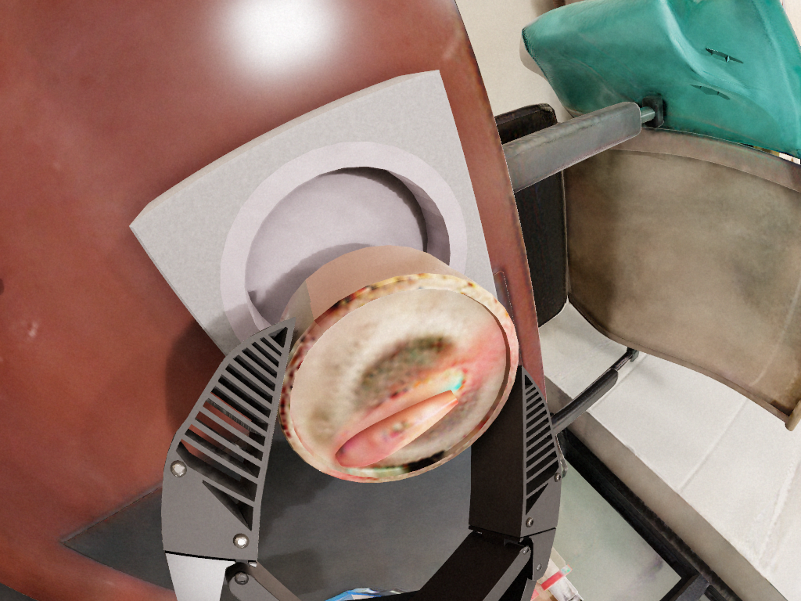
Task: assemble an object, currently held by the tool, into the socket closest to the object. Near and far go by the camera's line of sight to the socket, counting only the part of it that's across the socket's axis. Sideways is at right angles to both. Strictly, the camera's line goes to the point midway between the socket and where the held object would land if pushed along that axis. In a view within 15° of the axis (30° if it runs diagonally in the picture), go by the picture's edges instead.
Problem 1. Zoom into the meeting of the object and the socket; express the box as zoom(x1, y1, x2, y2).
zoom(40, 150, 460, 570)
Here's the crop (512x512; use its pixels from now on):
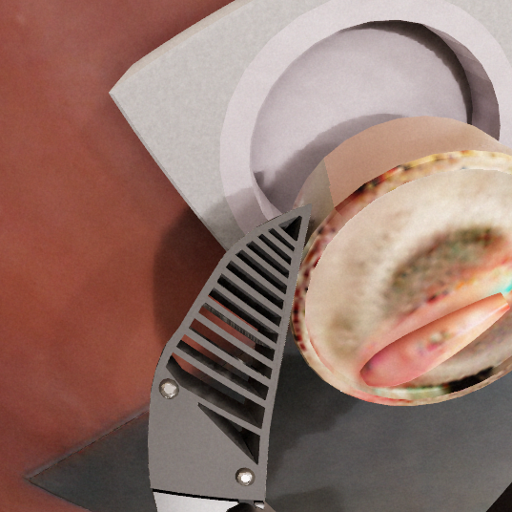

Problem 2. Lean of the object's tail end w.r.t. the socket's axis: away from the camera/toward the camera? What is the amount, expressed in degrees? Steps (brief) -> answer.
Leading end at (414, 238)
30 mm back along its center line: (447, 297)
If it were straight, that would be at (459, 301)
The difference has a component of 9.8 px toward the camera
At about 2.47 px/mm, that's 9.8 / 2.47 = 4.0 mm
Its tail end leans asin(4.0 / 30) = 8° that way, so its leading end points away from the camera
Answer: 8° toward

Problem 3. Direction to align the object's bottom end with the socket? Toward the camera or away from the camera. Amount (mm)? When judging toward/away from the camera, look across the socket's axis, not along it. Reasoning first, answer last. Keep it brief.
Leading end at (414, 238), socket at (385, 155)
Gap along the axis ≈ 9.4 mm
Pushed straight in, it lands at (403, 222)
Its miss has a component of 64.2 px away from the camera
Scale that way ≈ 2.68 px/mm
Offset = 64.2 / 2.68 = 24.0 mm
Answer: 24.0 mm toward

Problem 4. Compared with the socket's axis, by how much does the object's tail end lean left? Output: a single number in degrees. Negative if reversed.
+3

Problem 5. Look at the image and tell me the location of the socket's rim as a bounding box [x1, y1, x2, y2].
[250, 20, 499, 265]

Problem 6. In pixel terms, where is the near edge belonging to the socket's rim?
(309, 47)

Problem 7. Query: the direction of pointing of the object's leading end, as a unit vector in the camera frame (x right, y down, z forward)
[-0.32, -0.39, 0.86]
